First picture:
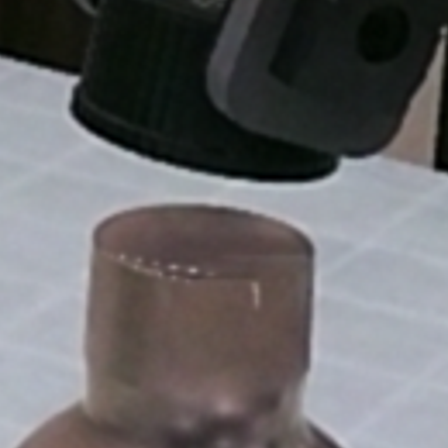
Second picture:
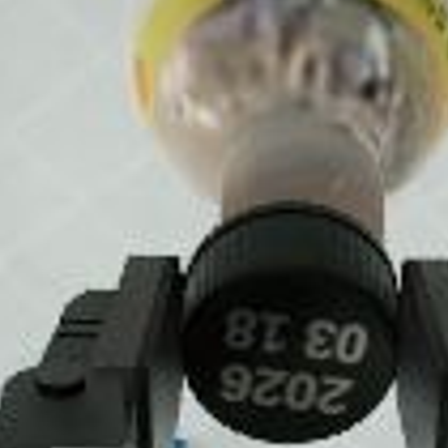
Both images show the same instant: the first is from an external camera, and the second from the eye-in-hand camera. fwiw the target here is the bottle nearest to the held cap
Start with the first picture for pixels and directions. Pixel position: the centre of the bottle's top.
[203, 242]
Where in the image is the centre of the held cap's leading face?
[203, 138]
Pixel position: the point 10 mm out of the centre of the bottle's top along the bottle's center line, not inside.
[210, 158]
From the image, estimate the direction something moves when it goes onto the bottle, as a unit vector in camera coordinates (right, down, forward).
[-0.07, 0.94, 0.34]
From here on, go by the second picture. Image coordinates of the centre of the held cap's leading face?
[290, 295]
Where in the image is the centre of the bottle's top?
[302, 243]
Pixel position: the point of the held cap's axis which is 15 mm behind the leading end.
[290, 356]
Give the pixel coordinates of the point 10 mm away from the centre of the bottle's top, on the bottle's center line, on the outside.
[304, 287]
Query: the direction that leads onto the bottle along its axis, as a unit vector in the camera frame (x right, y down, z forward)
[-0.01, -0.55, 0.84]
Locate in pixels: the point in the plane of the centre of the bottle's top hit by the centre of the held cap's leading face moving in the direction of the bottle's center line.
[289, 243]
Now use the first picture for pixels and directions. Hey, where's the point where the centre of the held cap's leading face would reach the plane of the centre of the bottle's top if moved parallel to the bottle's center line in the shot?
[196, 236]
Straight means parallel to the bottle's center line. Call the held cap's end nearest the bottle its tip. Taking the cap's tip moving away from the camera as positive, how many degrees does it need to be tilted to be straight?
5°
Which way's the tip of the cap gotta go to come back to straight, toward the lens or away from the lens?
Away
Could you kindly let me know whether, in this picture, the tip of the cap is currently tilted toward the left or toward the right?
The tip is tilted toward the left.
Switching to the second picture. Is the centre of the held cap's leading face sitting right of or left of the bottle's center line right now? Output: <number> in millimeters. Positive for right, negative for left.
-2.0
